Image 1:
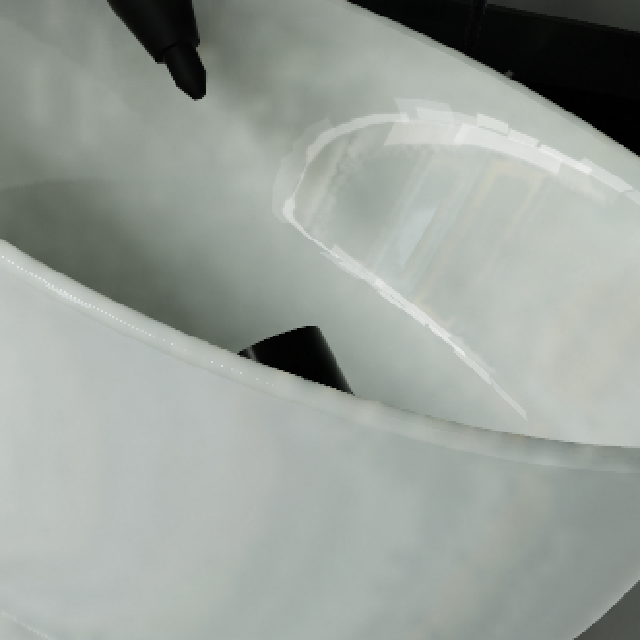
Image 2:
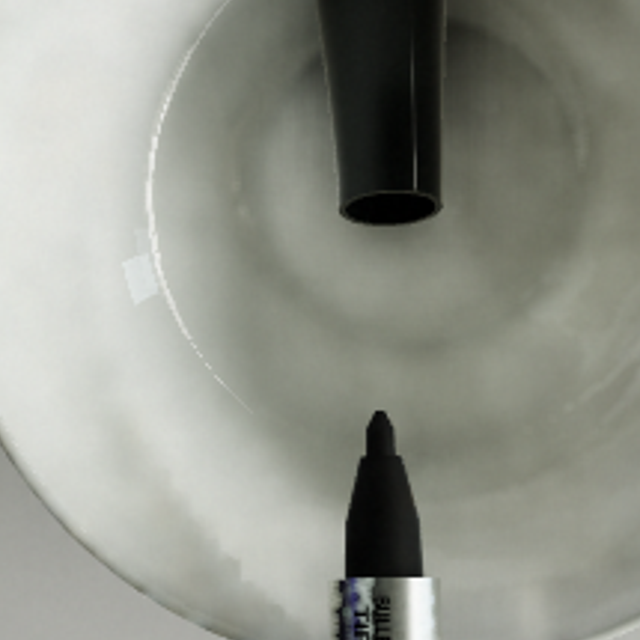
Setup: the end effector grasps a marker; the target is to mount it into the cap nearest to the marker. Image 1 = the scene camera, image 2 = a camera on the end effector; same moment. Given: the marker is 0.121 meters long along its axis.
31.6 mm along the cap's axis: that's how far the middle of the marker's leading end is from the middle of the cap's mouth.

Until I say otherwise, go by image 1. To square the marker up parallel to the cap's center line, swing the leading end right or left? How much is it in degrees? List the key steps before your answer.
Leading end at (200, 98)
10 mm back along its center line: (166, 27)
If it were straight, that would be at (166, 27)
The difference has a component of 0.4 px left
At about 8.19 px/mm, that's 0.4 / 8.19 = 0.0 mm
Its back end leans asin(0.0 / 10) = 0° that way
=> 0 deg
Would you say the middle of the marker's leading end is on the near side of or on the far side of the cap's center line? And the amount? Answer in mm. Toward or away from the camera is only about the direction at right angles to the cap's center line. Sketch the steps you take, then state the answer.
Image 1: leading end at (200, 98), cap at (261, 355)
Image 2: leading end at (379, 409), cap at (390, 208)
Let g be the gap along the axis, d the offset away from image 1's camera, and s the offset to the right in image 1
s ≈ 6.5 mm
In image 1 it looks 31.4 mm out along the axis: 0.98 g - 0.2 d = 31.4
In image 2 it looks -2.3 mm across the axis (right is positive): -0.8 d - 0.59 s = -2.3
Solving: g = 31.6 mm, d = -1.9 mm
=> Near side, 1.9 mm
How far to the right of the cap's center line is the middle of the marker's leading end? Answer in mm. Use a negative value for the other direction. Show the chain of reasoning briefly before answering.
Leading end at (200, 98), cap at (261, 355)
Gap along the axis ≈ 31.6 mm
Pushed straight in, it lands at (309, 329)
Its miss has a component of 54.5 px right
Scale that way ≈ 8.36 px/mm
Offset = 54.5 / 8.36 = 6.5 mm
=> 6.5
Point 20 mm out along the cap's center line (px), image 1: (193, 209)
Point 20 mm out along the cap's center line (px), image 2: (394, 339)
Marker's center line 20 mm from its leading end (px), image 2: (383, 552)
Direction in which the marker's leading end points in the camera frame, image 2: [-0.02, -0.99, 0.14]
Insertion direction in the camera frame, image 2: [-0.02, -0.99, 0.15]
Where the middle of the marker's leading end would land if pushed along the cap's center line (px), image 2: (373, 194)
